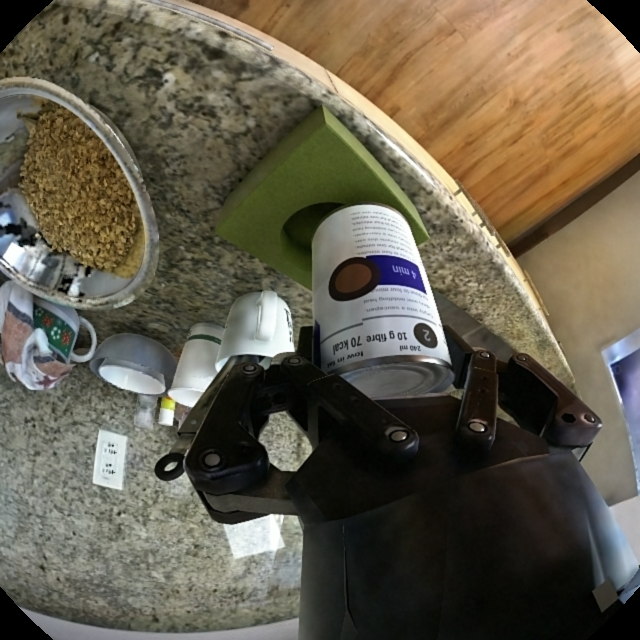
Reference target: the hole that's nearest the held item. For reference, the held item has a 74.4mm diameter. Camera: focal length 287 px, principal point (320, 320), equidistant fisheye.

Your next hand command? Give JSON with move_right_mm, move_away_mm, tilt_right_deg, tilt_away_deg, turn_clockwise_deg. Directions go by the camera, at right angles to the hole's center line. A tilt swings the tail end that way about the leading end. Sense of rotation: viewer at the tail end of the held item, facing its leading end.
{"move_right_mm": -26.0, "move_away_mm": 6.6, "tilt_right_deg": 1, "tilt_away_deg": 0, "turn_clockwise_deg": 0}
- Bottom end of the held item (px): (362, 243)
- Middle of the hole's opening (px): (327, 242)
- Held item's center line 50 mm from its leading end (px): (371, 297)
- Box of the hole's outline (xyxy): [279, 202, 374, 274]
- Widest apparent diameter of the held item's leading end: 101 px
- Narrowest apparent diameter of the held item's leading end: 75 px
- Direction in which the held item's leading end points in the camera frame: [-0.02, -0.84, 0.55]
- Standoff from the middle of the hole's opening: 14 mm
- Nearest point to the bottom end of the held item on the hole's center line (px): (328, 254)
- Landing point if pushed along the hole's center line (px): (359, 230)
